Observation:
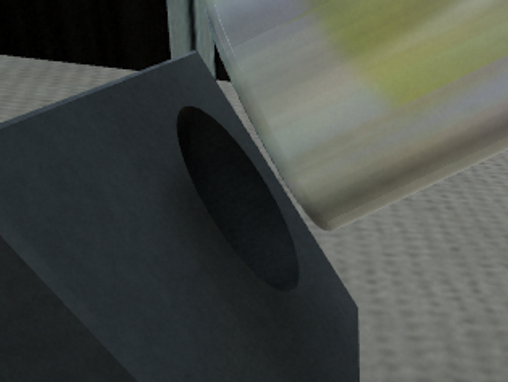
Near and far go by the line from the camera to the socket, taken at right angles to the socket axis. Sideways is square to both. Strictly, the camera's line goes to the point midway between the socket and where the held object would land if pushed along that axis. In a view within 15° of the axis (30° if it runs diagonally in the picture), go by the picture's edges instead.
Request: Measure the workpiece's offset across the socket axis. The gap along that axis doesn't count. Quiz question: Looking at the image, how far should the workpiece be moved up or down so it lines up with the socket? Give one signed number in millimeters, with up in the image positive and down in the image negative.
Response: -9.4 mm

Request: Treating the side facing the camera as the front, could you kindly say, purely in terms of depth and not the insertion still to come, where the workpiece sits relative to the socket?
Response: In front of it

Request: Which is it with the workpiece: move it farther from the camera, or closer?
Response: Move it farther from the camera, 17.9 mm.

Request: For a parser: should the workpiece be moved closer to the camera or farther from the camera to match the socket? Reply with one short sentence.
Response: It should be moved farther from the camera.

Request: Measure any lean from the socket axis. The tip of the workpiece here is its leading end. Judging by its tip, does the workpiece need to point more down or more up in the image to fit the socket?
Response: down

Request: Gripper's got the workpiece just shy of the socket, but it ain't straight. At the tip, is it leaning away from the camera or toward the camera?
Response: Toward
